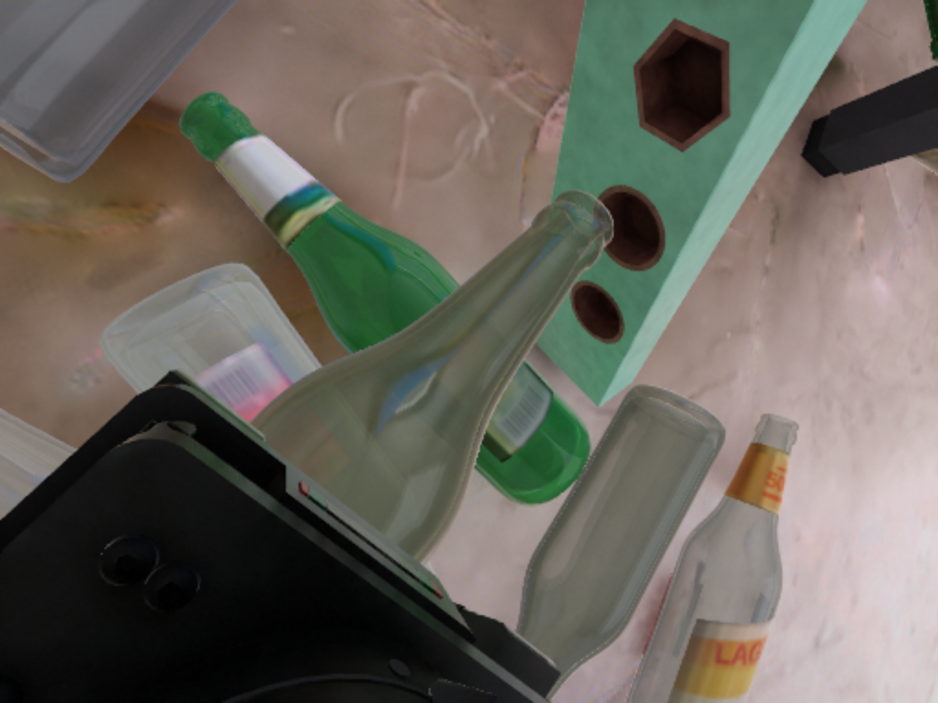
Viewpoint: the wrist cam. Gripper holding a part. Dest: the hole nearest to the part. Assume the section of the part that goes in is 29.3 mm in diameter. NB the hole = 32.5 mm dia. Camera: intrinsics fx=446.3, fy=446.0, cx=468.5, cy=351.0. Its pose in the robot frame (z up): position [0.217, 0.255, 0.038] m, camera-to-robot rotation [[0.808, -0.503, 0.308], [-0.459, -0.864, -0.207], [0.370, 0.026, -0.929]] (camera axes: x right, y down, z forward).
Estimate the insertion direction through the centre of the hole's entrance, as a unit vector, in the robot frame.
[1.00, 0.00, 0.00]
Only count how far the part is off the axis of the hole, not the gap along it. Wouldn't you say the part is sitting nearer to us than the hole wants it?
Yes
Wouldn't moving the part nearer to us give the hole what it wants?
No
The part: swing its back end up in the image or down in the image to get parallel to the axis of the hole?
Up
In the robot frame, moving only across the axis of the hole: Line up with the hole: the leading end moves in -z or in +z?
-z
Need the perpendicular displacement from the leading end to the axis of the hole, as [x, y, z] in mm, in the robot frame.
[0.0, -13.8, -4.3]
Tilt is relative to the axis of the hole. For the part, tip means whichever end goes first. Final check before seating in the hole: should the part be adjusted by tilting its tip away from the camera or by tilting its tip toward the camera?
It should be adjusted by tilting its tip 4° away from the camera.
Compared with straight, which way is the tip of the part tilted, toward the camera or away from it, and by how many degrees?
Toward the camera, 4°
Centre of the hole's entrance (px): (626, 229)
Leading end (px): (586, 215)
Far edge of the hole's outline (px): (603, 242)
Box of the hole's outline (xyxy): [597, 192, 659, 265]
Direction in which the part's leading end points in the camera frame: [0.65, -0.73, 0.20]
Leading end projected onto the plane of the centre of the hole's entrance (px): (620, 196)
